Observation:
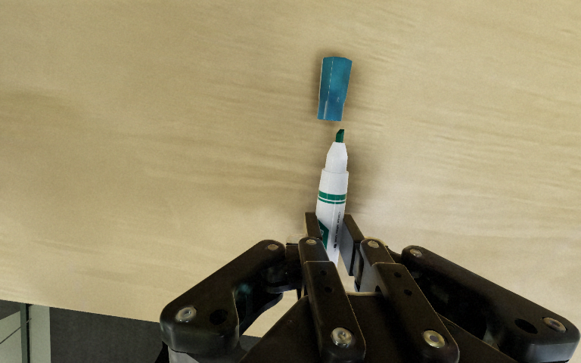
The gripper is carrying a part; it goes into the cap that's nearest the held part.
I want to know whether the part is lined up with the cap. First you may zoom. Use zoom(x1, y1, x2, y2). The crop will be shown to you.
zoom(300, 100, 400, 200)
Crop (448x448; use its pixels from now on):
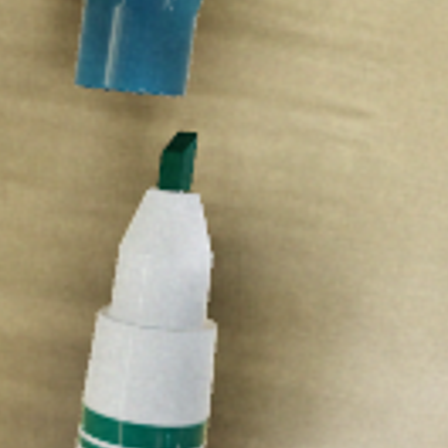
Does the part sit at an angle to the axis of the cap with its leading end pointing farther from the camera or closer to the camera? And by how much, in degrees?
Closer, 1°
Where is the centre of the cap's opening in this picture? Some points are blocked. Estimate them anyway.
(129, 92)
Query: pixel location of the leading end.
(184, 131)
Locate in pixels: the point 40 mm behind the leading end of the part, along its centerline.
(145, 427)
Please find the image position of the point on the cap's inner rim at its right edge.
(179, 97)
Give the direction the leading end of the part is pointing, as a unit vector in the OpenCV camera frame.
[0.09, -0.97, -0.25]
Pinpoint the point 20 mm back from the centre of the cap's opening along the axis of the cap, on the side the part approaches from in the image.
(109, 243)
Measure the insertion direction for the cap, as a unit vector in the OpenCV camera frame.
[0.10, -0.97, -0.23]
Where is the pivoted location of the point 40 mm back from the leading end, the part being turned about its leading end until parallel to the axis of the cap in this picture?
(142, 428)
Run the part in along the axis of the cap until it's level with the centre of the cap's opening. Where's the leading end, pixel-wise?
(189, 97)
